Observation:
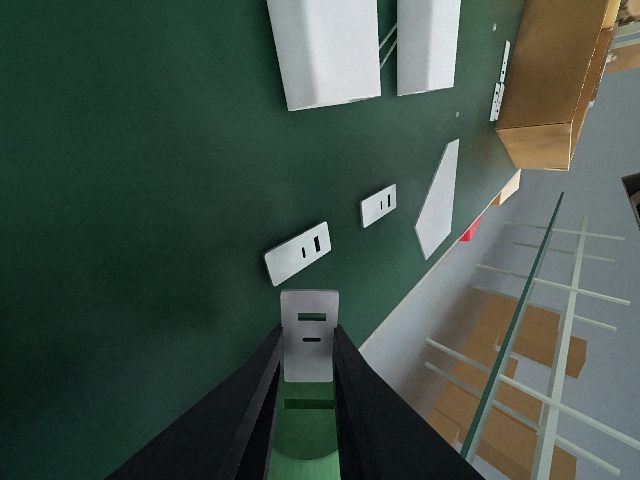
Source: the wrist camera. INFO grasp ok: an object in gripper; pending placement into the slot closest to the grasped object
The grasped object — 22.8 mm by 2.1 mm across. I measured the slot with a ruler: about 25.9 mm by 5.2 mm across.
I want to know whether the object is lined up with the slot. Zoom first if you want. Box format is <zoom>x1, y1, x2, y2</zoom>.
<zoom>200, 230, 420, 450</zoom>
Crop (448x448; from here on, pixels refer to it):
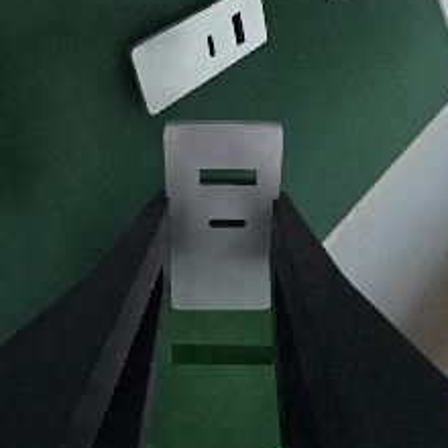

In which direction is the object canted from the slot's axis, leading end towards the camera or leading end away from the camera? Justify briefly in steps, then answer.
Leading end at (221, 305)
50 mm back along its center line: (223, 127)
If it were straight, that would be at (219, 111)
The difference has a component of 14.5 px towards the camera
At about 2.47 px/mm, that's 14.5 / 2.47 = 5.9 mm
Its rear end leans asin(5.9 / 50) = 7° that way, so its leading end points away from the camera
Answer: away

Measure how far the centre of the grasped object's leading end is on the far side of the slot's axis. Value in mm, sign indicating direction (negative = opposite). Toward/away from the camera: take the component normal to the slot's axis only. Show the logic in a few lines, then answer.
Leading end at (221, 305), slot at (221, 354)
Gap along the axis ≈ 18.2 mm
Pushed straight in, it lands at (222, 364)
Its miss has a component of 10.3 px towards the camera
Scale that way ≈ 3.89 px/mm
Offset = 10.3 / 3.89 = 2.6 mm
Answer: -2.6

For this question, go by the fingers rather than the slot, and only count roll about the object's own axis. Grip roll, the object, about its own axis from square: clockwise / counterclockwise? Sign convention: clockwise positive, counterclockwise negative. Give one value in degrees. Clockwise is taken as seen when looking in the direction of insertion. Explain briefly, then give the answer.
Across its leading end, its midline runs from (172, 305) to (270, 305)
Square in the fingers, that would run from (172, 305) to (270, 306)
So it's rolled about 1° counterclockwise
Answer: -1

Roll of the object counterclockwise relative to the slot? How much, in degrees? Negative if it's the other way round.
2
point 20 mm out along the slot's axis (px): (220, 290)
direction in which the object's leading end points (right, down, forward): [-0.03, 0.92, 0.40]
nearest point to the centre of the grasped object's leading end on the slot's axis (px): (220, 296)
